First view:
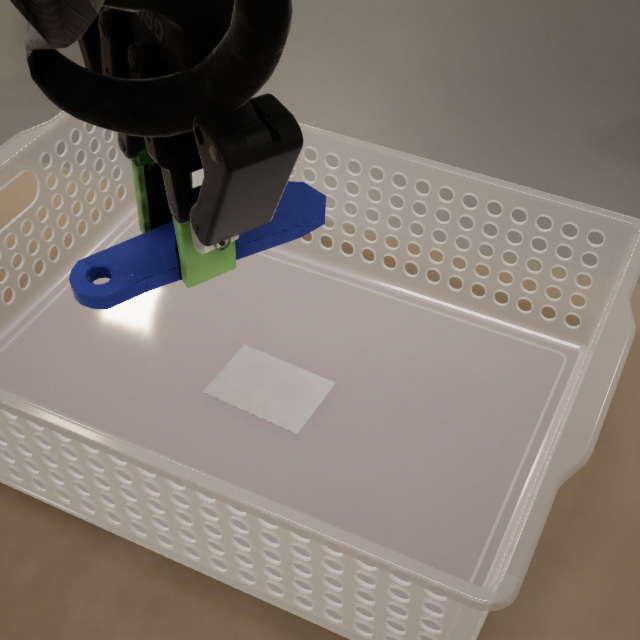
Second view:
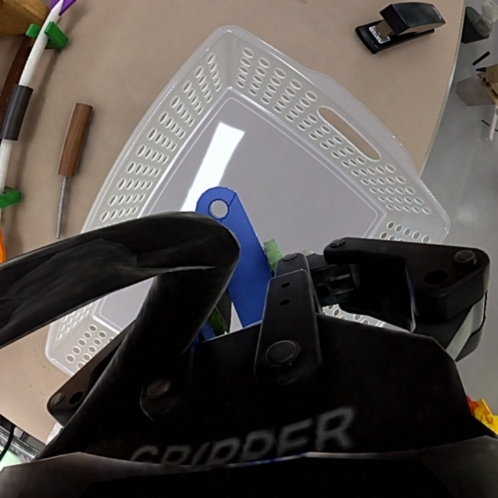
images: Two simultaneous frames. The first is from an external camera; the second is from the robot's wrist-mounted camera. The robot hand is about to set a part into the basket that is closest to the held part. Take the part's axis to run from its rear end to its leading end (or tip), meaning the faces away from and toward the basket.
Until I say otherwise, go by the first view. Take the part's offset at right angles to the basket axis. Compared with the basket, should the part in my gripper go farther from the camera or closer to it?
It should go closer to the camera.
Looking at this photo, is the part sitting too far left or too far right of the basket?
It's sitting too far left.
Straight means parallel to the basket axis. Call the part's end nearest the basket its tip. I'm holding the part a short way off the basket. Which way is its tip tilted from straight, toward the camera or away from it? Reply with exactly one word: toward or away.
away
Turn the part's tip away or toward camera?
toward
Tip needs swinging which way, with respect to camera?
Toward the camera.
